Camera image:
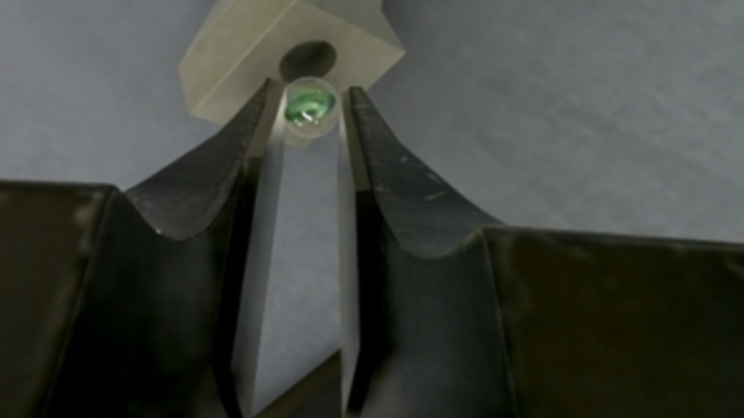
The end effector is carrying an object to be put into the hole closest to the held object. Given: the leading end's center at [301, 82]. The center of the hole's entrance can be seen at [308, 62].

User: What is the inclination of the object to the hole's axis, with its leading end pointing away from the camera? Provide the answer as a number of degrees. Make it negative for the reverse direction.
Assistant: -9.2
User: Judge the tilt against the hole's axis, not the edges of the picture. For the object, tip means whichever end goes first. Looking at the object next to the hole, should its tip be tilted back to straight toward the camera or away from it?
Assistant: Its tip should be tilted back away from the camera.
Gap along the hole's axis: 4.5 mm
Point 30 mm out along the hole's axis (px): [351, 162]
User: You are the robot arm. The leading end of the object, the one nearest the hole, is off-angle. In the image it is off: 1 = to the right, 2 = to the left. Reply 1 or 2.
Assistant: 1
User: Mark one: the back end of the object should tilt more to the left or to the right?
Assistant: right
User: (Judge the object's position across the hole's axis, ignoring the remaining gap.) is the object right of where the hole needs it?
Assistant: no
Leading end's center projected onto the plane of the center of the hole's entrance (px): [295, 69]
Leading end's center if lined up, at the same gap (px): [313, 76]
